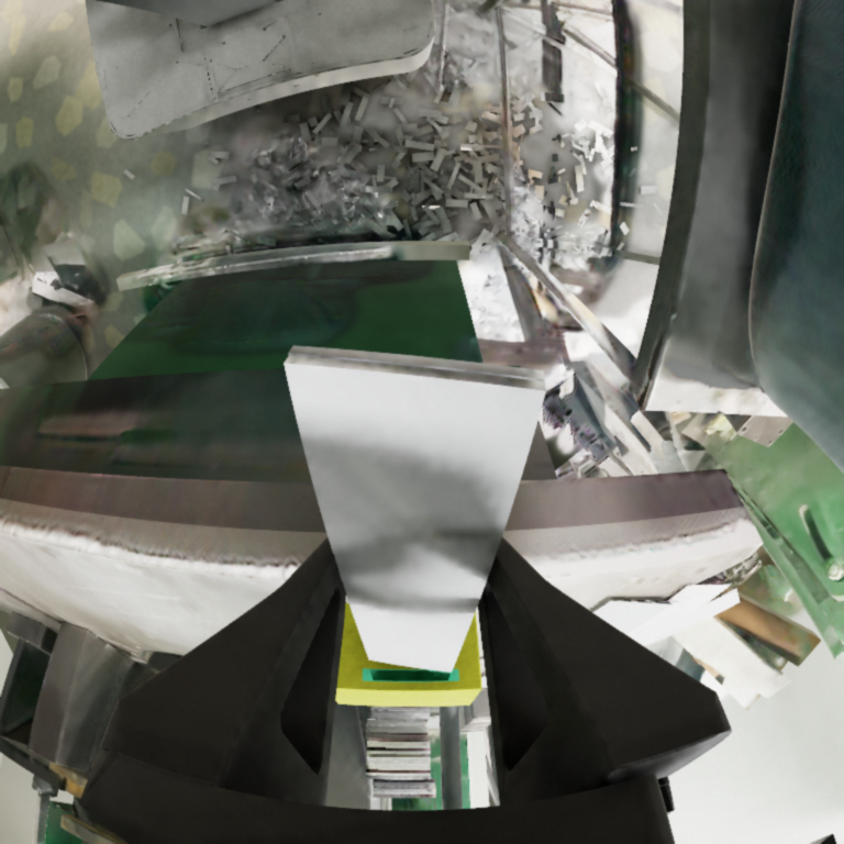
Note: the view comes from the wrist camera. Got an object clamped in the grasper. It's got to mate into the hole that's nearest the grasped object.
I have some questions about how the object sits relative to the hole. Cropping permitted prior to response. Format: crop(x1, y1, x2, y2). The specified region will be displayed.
crop(310, 470, 550, 710)
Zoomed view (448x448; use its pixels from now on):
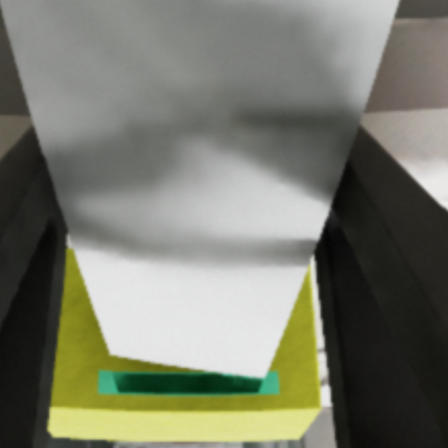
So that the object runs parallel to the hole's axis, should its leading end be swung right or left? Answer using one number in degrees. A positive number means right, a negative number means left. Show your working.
Leading end at (188, 359)
50 mm back along its center line: (188, 293)
If it were straight, that would be at (187, 286)
The difference has a component of 1.0 px right
At about 5.7 px/mm, that's 1.0 / 5.7 = 0.2 mm
Its back end leans asin(0.2 / 50) = 0° that way
Answer: 0
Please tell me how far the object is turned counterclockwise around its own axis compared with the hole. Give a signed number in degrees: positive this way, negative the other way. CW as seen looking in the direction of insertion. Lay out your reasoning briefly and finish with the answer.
Across its leading end, its midline runs from (111, 346) to (265, 370)
Matched to the hole, that would run from (110, 358) to (266, 358)
So it's rolled about 9° clockwise
Answer: -9
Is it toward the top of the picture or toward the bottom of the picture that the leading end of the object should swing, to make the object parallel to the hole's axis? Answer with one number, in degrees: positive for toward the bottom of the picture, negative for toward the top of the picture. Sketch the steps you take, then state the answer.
Leading end at (188, 359)
50 mm back along its center line: (188, 293)
If it were straight, that would be at (187, 286)
The difference has a component of 6.4 px toward the bottom of the picture
At about 5.13 px/mm, that's 6.4 / 5.13 = 1.2 mm
Its back end leans asin(1.2 / 50) = 1° that way, so its leading end points toward the top of the picture
Answer: 1
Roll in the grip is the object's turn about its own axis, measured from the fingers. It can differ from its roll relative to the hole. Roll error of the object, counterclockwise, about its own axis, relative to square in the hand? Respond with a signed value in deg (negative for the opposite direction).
-9
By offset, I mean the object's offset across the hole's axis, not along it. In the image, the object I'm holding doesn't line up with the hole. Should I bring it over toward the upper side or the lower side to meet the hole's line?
lower
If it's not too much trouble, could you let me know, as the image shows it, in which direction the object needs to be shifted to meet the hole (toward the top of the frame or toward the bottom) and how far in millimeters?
Toward the bottom of the frame, 3.9 mm
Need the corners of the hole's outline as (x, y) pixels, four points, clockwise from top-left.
(111, 372), (265, 373), (266, 392), (110, 392)
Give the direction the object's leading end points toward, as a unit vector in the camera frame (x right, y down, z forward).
[-0.02, 0.73, 0.68]
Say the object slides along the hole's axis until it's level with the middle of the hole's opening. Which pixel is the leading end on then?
(188, 369)
